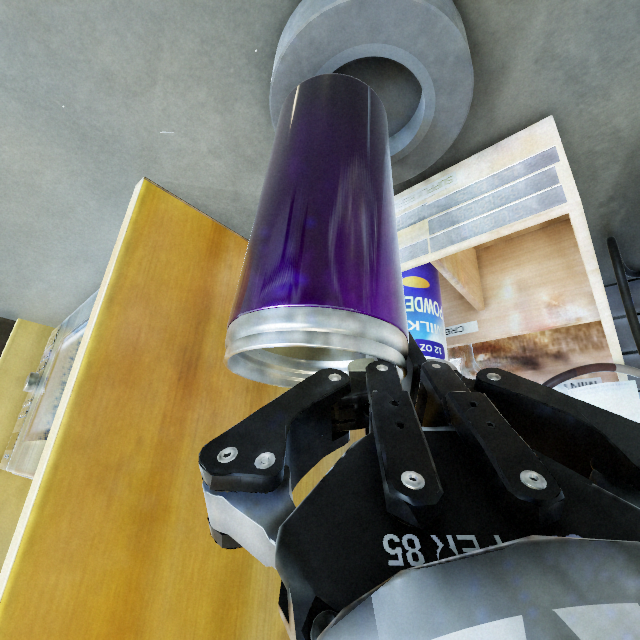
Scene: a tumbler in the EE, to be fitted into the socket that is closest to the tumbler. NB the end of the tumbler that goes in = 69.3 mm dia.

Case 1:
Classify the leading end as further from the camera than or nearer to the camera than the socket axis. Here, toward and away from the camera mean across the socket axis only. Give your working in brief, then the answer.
Leading end at (332, 126), socket at (367, 117)
Gap along the axis ≈ 19.7 mm
Pushed straight in, it lands at (333, 106)
Its miss has a component of 12.4 px nearer to the camera
Scale that way ≈ 1.44 px/mm
Offset = 12.4 / 1.44 = 8.6 mm
Final answer: nearer
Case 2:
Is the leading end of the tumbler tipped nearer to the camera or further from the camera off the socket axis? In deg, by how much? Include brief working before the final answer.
If it were straight, the tumbler would be seen about 37° from end-on
It's seen about 38° from end-on
Its rear end leans 38 - 37 = 1° further from the camera, so its leading end points nearer to the camera
Final answer: 1° nearer
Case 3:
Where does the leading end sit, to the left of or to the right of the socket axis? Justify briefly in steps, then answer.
Leading end at (332, 126), socket at (367, 117)
Gap along the axis ≈ 19.7 mm
Pushed straight in, it lands at (333, 106)
Its miss has a component of 33.7 px to the left
Scale that way ≈ 1.51 px/mm
Offset = 33.7 / 1.51 = 22.3 mm
Final answer: left
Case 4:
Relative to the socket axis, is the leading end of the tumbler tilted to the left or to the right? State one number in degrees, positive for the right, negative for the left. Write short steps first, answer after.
Leading end at (332, 126)
50 mm back along its center line: (328, 187)
If it were straight, that would be at (330, 186)
The difference has a component of 1.7 px to the left
At about 1.73 px/mm, that's 1.7 / 1.73 = 1.0 mm
Its rear end leans asin(1.0 / 50) = 1° that way, so its leading end points to the right
Final answer: 1
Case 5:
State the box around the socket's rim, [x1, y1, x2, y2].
[312, 56, 424, 162]
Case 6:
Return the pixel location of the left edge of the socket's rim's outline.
(312, 119)
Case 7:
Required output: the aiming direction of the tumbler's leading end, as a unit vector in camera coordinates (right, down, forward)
[0.07, -0.92, 0.38]
